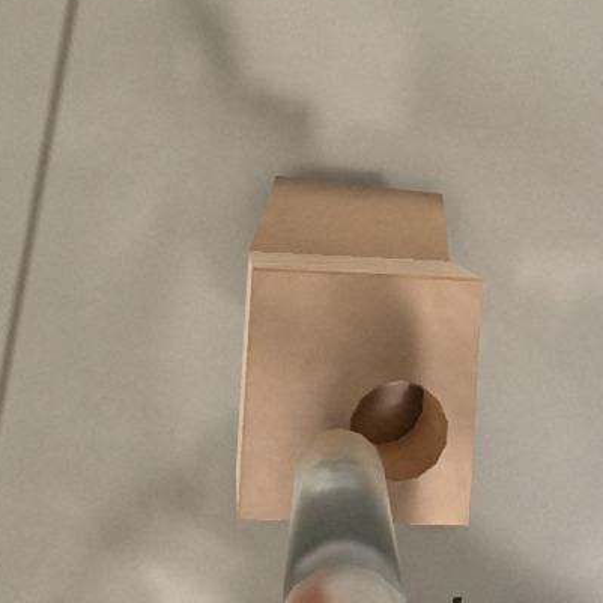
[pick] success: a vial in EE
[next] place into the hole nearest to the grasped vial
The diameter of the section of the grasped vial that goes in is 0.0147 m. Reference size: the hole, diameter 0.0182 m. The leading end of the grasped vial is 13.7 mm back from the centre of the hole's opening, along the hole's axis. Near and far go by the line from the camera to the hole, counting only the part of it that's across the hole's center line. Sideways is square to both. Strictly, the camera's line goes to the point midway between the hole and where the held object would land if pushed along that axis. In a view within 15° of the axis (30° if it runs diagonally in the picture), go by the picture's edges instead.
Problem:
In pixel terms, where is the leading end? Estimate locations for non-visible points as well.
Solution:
[339, 471]
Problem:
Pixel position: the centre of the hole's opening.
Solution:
[398, 431]
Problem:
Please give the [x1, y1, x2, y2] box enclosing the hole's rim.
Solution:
[349, 380, 447, 481]
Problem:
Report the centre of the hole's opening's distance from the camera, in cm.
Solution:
18.7 cm
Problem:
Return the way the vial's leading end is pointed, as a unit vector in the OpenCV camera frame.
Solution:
[0.03, 0.02, 1.00]
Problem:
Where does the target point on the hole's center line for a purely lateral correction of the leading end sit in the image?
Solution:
[413, 455]
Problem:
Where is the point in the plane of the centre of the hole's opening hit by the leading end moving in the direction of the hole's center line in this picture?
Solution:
[330, 445]
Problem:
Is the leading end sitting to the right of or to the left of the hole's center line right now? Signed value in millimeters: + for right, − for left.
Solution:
-12.2
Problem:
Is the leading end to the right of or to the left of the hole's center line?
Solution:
Left
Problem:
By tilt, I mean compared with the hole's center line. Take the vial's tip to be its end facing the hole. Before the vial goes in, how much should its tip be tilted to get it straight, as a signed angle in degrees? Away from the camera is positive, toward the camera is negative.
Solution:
-3°
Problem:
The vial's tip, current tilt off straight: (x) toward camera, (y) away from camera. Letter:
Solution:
y
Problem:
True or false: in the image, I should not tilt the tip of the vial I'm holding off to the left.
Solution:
False
